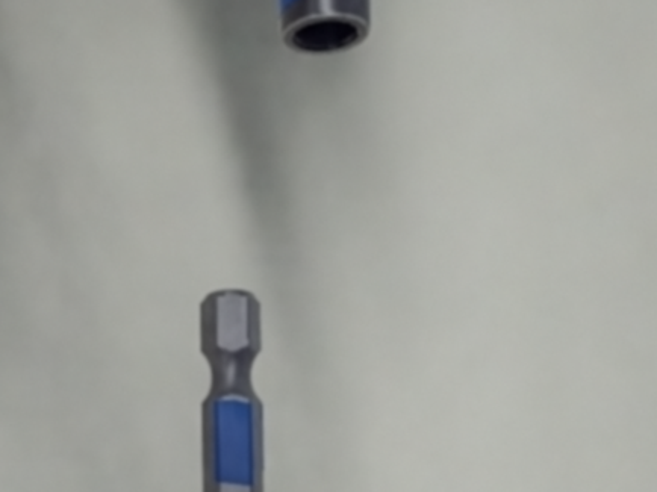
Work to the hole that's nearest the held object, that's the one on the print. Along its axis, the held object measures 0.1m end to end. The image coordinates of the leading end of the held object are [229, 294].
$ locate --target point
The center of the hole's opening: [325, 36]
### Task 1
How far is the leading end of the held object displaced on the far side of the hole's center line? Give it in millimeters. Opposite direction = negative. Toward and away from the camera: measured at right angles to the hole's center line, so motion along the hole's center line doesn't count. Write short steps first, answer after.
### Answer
Leading end at [229, 294], hole at [325, 36]
Gap along the axis ≈ 28.5 mm
Pushed straight in, it lands at [225, 47]
Its miss has a component of 3.5 px away from the camera
Scale that way ≈ 3.9 px/mm
Offset = 3.5 / 3.9 = 0.9 mm
So: 0.9

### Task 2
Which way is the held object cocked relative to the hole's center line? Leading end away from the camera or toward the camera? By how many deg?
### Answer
Away, 4 deg
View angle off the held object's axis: 76 deg
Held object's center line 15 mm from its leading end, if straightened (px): [232, 423]
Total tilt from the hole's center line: 4 deg
